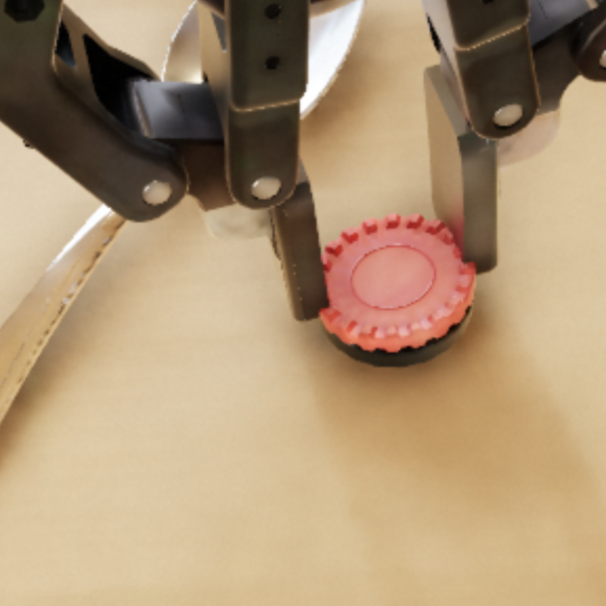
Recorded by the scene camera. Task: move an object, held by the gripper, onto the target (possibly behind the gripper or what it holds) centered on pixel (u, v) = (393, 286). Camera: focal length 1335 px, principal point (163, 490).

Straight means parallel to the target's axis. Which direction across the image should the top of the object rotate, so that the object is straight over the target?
Right
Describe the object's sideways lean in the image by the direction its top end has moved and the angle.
Left, 6°
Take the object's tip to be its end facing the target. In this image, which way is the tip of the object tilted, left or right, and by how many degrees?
Right, 6 degrees
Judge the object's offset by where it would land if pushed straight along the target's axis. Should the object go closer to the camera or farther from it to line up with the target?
Farther
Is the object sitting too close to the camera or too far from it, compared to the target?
Too close
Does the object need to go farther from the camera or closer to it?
Farther from the camera, by 2.9 mm.
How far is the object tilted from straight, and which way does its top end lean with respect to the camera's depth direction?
7 degrees, top end away from the camera
